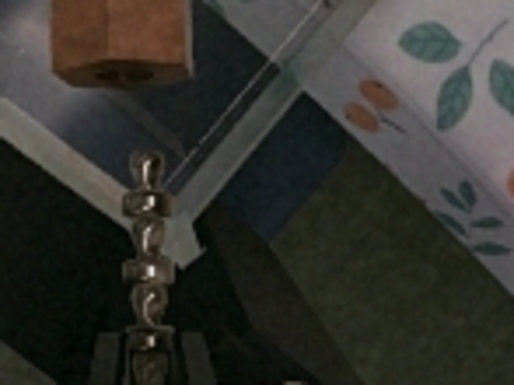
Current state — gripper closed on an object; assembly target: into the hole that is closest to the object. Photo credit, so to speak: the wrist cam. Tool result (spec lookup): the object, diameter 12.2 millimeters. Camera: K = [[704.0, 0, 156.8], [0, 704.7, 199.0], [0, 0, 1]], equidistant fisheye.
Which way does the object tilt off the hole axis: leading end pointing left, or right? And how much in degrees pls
1° right
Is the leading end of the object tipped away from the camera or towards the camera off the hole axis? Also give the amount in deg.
6° away
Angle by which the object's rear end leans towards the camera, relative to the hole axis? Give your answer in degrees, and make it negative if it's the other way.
6
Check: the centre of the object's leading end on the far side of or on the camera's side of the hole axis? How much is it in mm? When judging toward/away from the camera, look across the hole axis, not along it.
Hard to tell from this view: somewhere between 10.0 mm to the camera's side and 7.0 mm to the far side. A closer look or another angle would help.
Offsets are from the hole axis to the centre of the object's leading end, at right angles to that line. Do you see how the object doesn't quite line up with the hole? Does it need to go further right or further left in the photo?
It needs to go further left.
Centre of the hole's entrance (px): [124, 76]
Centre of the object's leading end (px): [146, 152]
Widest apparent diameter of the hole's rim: 59 px
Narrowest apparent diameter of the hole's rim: 13 px
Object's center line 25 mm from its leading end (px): [148, 258]
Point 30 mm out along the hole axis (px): [127, 198]
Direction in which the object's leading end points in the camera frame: [-0.02, -0.99, 0.15]
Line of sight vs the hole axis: 77°
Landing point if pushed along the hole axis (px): [144, 72]
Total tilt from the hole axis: 6°
